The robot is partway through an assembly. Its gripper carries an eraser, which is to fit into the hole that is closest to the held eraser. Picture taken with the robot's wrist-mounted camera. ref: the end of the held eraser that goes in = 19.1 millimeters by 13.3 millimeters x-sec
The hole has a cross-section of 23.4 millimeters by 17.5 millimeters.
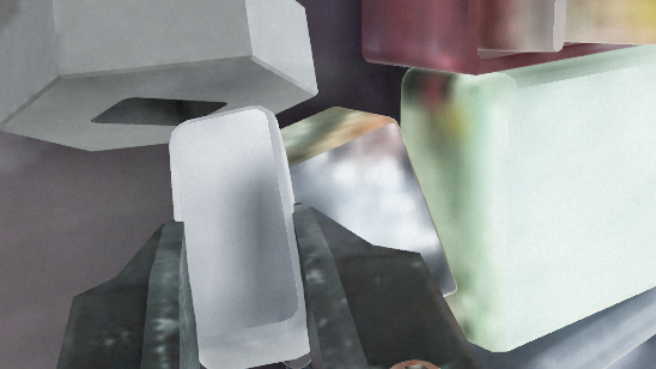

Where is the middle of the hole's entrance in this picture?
(158, 112)
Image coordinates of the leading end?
(226, 131)
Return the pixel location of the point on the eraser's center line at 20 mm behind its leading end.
(239, 228)
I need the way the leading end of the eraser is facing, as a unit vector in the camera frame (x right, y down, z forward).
[-0.09, -0.82, 0.57]
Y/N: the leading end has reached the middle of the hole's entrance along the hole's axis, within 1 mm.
No
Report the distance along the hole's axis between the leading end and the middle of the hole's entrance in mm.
9.1 mm
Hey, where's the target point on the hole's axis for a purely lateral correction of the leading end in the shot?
(164, 157)
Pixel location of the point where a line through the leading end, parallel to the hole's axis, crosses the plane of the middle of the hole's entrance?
(220, 82)
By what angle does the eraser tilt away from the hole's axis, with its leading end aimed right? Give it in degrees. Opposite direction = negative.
1
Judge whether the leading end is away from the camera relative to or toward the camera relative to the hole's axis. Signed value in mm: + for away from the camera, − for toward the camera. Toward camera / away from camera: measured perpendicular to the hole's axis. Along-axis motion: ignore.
-15.4
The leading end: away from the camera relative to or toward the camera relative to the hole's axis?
Toward
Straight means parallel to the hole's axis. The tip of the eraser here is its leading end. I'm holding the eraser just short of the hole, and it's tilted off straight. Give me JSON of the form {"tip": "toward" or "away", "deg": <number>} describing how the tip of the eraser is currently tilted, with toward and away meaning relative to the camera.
{"tip": "away", "deg": 23}
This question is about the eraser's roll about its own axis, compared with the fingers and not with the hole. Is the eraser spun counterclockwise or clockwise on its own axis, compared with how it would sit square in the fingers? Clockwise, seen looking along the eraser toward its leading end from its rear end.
Counterclockwise
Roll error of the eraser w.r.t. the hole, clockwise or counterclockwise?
Counterclockwise
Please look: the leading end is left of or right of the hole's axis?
Right
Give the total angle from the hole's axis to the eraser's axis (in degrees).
23
